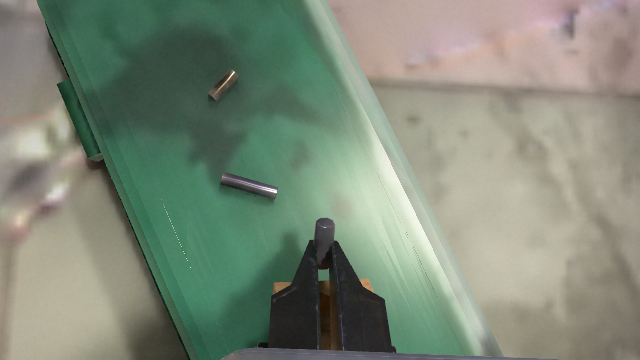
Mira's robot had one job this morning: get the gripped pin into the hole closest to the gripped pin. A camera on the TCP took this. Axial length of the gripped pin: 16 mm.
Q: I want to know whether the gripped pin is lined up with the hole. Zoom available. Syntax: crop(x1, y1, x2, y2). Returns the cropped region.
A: crop(250, 160, 400, 310)
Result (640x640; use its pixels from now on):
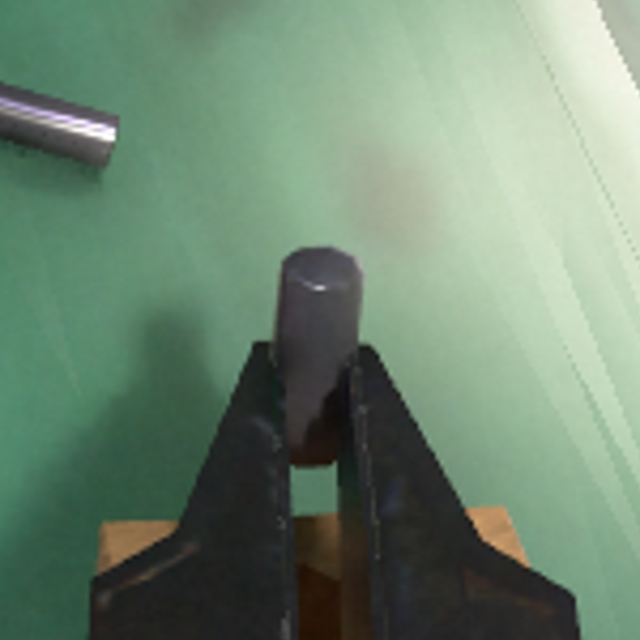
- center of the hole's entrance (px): (285, 611)
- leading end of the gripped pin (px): (304, 445)
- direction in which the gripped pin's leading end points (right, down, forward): [-0.08, 0.84, 0.53]
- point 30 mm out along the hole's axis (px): (322, 234)
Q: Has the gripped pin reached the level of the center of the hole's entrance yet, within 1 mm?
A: no
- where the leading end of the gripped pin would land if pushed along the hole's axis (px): (295, 541)
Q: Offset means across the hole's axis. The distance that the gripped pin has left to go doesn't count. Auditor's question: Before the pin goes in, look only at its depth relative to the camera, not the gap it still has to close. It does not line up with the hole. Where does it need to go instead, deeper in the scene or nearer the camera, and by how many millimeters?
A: Nearer the camera, 8.2 mm
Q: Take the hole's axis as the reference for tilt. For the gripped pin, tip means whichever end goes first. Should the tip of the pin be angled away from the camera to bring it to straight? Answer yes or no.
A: no
